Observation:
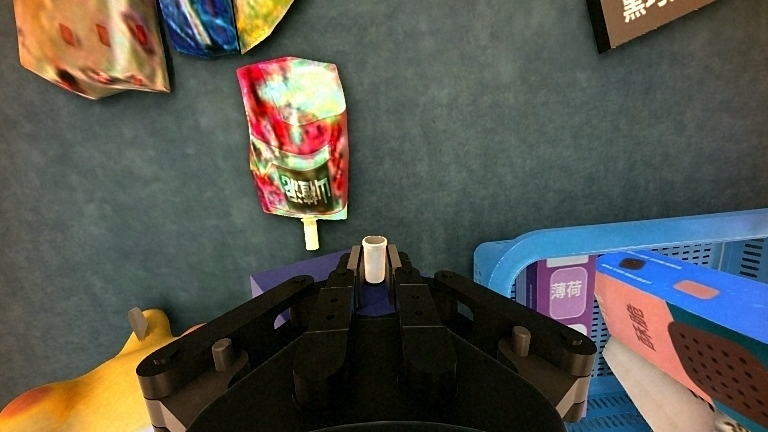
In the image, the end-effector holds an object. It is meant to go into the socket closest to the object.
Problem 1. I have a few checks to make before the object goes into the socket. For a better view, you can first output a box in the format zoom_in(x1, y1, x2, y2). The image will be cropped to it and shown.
zoom_in(330, 210, 430, 310)
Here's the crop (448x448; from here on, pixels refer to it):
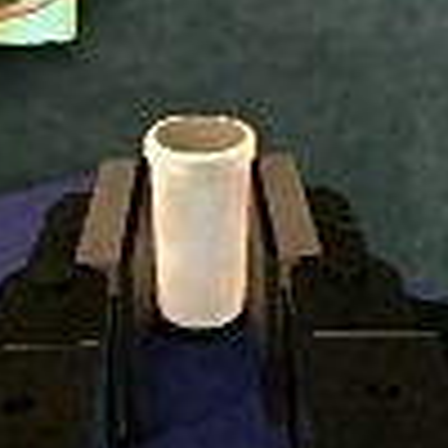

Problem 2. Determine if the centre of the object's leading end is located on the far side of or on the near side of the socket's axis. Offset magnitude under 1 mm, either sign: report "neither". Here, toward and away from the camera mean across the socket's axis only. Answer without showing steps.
near side

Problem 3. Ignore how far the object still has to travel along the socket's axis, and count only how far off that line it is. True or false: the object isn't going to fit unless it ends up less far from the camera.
False

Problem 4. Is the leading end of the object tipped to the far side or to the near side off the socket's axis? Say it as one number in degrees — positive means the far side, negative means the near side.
8

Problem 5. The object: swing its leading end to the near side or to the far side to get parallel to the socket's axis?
near side
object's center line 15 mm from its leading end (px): (200, 215)
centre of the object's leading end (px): (201, 305)
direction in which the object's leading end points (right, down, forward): [-0.01, 0.95, 0.32]
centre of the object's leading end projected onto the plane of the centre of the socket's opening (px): (201, 335)
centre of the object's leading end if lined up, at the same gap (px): (197, 289)
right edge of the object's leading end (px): (244, 304)
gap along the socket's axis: 4.7 mm
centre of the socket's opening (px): (198, 318)
